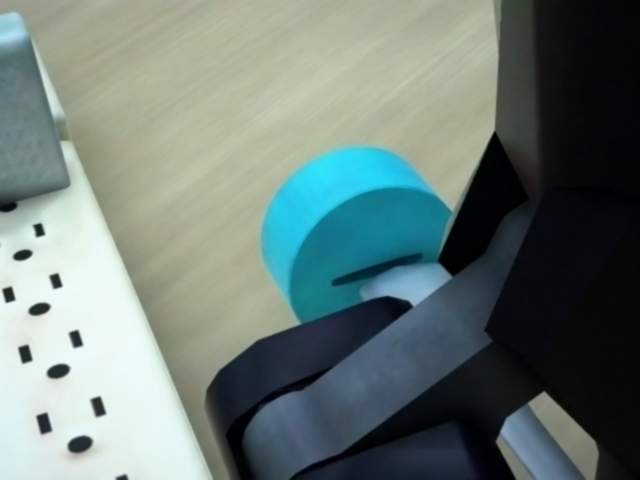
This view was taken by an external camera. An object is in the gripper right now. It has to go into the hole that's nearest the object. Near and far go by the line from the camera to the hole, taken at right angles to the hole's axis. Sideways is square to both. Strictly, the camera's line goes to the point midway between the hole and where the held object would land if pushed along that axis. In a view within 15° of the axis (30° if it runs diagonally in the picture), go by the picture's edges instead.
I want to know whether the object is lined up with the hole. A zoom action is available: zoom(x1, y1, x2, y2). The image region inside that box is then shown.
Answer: zoom(220, 170, 530, 480)
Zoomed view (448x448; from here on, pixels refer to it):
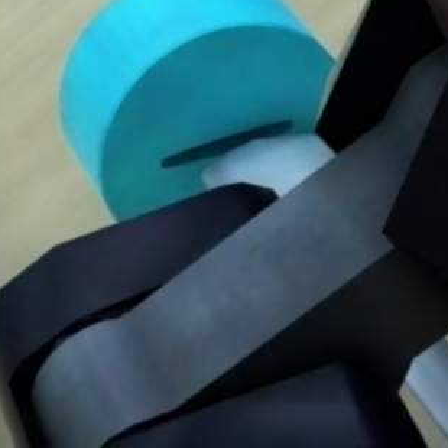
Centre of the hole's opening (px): (227, 144)
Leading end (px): (254, 143)
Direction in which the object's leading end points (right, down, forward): [-0.29, -0.46, 0.84]
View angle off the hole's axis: 38.0 degrees
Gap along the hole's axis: 3 mm
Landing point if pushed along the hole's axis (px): (247, 135)
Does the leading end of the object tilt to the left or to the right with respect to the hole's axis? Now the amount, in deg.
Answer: 1.3 degrees right
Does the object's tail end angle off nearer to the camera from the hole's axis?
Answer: Yes
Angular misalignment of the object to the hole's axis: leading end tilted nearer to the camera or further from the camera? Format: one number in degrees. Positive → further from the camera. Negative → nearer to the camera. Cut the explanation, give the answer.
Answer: 3.0
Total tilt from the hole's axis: 3.3 degrees
